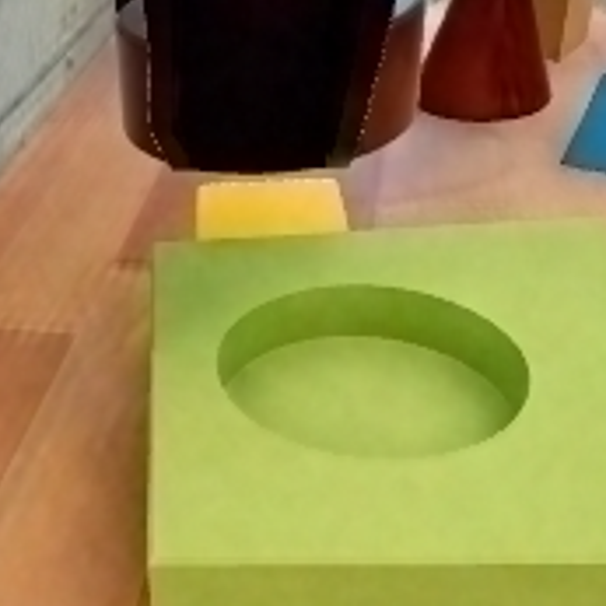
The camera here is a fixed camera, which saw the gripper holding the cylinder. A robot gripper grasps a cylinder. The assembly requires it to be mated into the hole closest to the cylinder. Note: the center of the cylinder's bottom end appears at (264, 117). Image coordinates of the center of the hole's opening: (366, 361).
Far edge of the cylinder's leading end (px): (272, 68)
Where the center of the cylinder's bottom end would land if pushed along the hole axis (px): (263, 295)
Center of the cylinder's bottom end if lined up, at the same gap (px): (381, 165)

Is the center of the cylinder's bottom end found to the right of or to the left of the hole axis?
Left

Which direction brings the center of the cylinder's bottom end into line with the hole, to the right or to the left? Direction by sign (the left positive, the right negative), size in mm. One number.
-15

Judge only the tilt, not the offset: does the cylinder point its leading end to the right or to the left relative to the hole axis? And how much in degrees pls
1° right

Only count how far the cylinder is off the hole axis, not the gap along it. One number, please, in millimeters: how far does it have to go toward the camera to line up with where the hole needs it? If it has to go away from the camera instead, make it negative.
+17 mm

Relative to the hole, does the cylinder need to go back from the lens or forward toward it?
Forward toward the lens, 17 mm.
